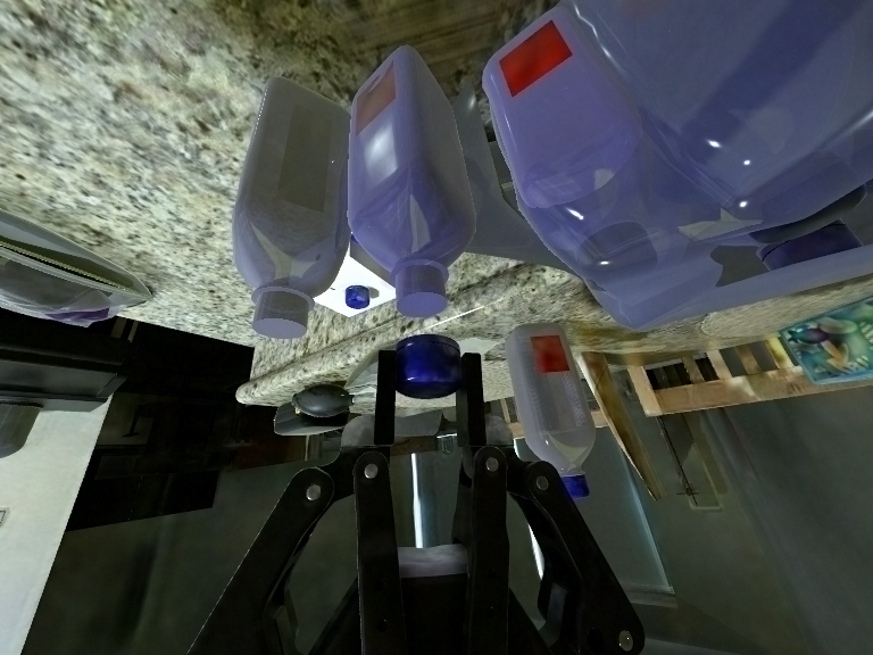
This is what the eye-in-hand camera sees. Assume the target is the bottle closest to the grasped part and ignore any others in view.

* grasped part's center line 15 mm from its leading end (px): (427, 381)

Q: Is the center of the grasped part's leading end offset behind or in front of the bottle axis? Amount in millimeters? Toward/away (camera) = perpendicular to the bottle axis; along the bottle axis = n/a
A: in front, 2 mm

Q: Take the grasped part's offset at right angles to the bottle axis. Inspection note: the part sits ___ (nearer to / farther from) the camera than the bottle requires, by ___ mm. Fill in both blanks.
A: Nearer to, 2 mm
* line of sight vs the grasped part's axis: 63°

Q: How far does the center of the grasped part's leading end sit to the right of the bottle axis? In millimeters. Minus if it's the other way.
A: 0
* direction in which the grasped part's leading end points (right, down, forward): [-0.03, -0.85, 0.52]
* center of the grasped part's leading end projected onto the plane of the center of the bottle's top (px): (422, 303)
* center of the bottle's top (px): (421, 305)
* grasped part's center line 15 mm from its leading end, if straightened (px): (430, 382)
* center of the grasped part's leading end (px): (427, 350)

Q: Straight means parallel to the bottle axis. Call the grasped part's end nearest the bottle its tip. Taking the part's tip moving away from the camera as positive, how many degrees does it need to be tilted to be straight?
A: -7°

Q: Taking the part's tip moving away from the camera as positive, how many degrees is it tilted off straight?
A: 7°

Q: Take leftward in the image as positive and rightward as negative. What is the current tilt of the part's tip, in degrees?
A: -4°

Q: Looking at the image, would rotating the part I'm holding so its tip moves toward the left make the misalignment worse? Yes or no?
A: No
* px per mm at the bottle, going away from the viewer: 1.0
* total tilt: 8°
